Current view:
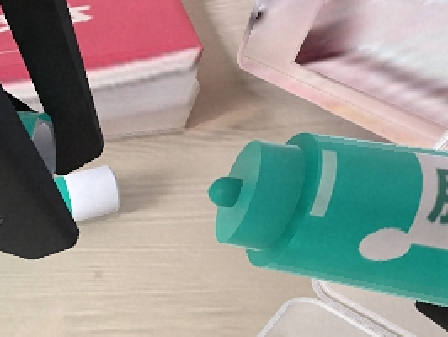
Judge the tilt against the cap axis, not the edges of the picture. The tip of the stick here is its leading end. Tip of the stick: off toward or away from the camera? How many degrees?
Toward, 3°

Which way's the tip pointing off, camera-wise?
Toward the camera.

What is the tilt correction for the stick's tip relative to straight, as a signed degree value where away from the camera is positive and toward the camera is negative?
+3°

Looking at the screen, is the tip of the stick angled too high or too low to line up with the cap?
Too high

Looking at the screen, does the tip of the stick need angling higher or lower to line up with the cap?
Lower

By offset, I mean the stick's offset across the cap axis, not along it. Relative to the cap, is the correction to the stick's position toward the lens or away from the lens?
Toward the lens
